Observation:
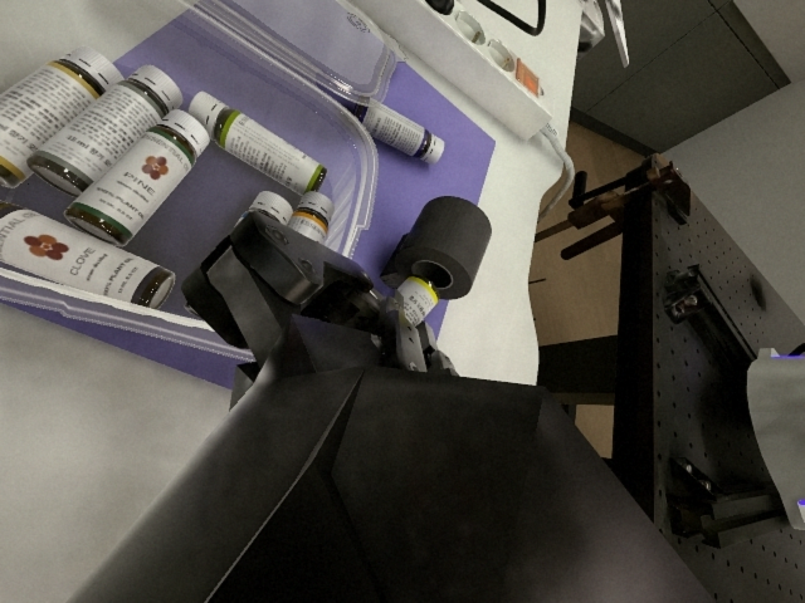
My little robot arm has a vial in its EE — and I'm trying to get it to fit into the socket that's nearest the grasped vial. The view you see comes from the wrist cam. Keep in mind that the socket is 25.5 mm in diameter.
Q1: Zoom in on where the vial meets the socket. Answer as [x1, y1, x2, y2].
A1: [380, 230, 510, 360]
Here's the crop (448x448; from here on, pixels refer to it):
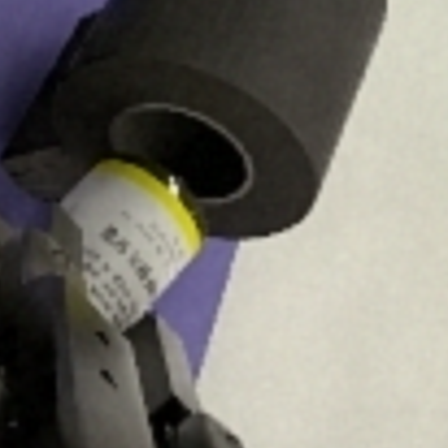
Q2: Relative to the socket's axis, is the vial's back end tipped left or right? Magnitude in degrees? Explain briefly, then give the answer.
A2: Leading end at [156, 198]
10 mm back along its center line: [123, 234]
If it were straight, that would be at [135, 241]
The difference has a component of 14.2 px left
At about 5.63 px/mm, that's 14.2 / 5.63 = 2.5 mm
Its back end leans asin(2.5 / 10) = 14° that way, so its leading end points right
Final answer: 14 degrees left
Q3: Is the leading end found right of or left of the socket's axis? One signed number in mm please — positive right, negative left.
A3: -0.6
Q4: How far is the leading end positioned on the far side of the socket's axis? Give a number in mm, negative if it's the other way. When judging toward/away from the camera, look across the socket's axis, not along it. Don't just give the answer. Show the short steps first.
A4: Leading end at [156, 198], socket at [180, 156]
Gap along the axis ≈ 8.1 mm
Pushed straight in, it lands at [172, 164]
Its miss has a component of 11.0 px away from the camera
Scale that way ≈ 3.04 px/mm
Offset = 11.0 / 3.04 = 3.6 mm
Final answer: 3.6
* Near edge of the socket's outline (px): [198, 118]
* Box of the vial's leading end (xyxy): [104, 148, 209, 245]
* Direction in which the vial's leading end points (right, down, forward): [0.62, -0.67, 0.40]
